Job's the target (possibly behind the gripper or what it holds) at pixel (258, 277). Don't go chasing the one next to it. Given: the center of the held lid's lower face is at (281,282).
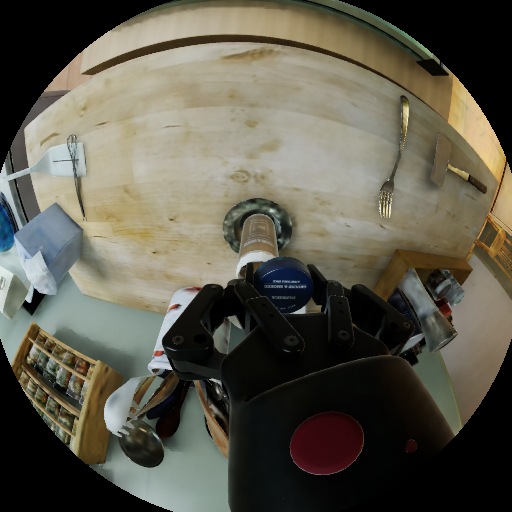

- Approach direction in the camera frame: [0.01, -0.62, 0.79]
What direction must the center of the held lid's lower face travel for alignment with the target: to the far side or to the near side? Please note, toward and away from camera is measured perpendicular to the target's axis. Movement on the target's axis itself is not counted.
Far side
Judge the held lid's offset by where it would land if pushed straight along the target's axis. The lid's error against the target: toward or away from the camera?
Toward
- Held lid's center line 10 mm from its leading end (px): (283,289)
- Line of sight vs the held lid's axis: 37°
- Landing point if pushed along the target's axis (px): (279,265)
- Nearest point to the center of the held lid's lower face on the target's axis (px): (258,293)
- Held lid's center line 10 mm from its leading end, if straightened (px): (282,290)
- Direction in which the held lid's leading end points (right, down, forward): [-0.02, -0.47, 0.88]
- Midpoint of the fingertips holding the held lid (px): (279,271)
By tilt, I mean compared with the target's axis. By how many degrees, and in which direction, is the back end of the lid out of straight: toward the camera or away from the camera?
10°, toward the camera
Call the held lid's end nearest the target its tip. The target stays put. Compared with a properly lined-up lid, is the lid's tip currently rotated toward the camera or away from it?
The tip is rotated 10° away from the camera.
